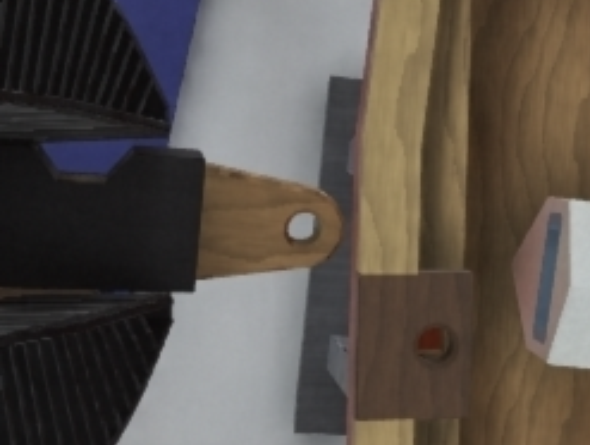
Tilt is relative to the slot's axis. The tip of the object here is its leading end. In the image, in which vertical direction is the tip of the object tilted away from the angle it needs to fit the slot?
Up
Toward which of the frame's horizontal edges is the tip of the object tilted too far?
Toward the top edge
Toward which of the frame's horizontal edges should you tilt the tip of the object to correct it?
Toward the bottom edge
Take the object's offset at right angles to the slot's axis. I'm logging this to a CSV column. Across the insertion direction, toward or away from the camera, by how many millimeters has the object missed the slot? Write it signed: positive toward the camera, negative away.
-11
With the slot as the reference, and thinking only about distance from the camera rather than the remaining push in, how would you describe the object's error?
Further from the camera than the target
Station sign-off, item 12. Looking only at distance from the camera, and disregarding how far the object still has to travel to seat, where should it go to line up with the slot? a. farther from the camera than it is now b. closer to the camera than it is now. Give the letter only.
b
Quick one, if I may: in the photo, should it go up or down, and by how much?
Down, 4 mm
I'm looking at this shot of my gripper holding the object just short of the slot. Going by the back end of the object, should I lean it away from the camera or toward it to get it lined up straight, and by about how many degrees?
Away from the camera, 7°
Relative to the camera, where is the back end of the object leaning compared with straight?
Toward the camera
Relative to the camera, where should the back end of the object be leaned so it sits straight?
Away from the camera
